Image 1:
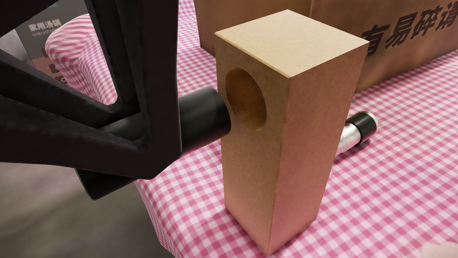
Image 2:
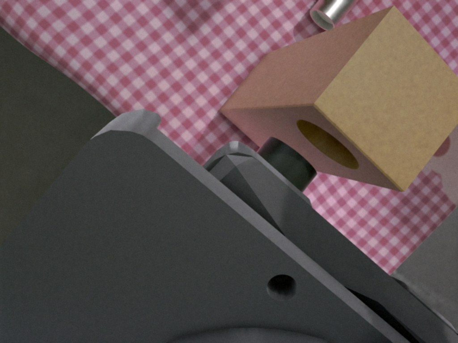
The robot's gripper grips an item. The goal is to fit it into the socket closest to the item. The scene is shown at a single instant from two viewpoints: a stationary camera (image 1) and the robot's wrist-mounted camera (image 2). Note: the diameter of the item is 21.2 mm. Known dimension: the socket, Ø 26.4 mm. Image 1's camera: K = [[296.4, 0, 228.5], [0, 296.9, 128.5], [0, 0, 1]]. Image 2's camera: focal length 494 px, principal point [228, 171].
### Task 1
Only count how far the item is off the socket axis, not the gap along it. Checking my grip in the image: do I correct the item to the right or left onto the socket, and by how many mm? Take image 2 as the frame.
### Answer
Right, 6.8 mm

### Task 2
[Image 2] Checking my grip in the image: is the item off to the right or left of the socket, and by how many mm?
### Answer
Left, 6.8 mm

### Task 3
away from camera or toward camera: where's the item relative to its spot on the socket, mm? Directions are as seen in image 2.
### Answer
away from camera, 1.9 mm
